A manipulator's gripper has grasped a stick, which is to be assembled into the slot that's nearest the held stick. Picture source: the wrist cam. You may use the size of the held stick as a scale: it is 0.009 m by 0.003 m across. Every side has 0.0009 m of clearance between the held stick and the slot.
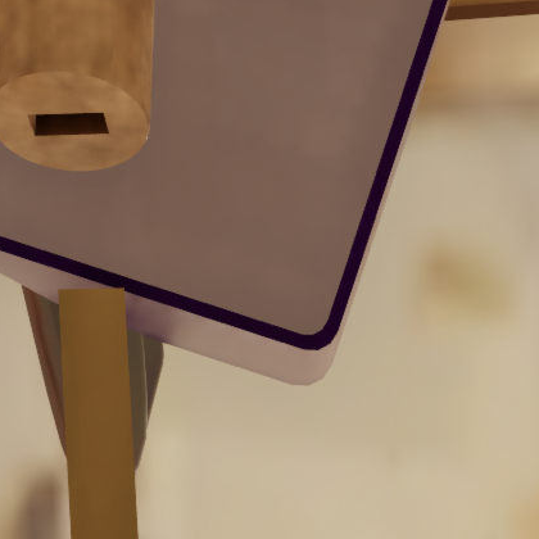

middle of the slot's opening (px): (68, 124)
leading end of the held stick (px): (91, 293)
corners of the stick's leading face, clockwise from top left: (58, 289), (124, 288), (124, 298), (58, 299)
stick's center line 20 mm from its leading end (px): (99, 435)
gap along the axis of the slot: 26 mm
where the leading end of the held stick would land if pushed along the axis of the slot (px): (98, 116)
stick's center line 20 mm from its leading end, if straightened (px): (85, 434)
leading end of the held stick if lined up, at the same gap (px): (60, 299)

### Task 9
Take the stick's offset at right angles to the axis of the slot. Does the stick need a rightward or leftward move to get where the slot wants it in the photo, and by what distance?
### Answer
Leftward, 4 mm

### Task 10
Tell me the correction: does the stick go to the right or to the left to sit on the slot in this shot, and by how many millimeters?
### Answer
To the left, 4 millimeters

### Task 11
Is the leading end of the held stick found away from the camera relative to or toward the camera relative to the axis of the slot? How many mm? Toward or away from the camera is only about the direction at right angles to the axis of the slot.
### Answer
toward, 2 mm

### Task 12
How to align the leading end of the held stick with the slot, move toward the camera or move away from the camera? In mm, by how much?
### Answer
away, 2 mm

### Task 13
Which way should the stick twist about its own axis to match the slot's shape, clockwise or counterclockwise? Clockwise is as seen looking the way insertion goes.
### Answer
counterclockwise

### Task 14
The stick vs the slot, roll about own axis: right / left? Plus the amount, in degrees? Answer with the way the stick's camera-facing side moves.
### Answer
right, 10°

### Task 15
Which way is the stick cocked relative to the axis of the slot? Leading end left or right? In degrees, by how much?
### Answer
left, 5°
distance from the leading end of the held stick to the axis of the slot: 5 mm
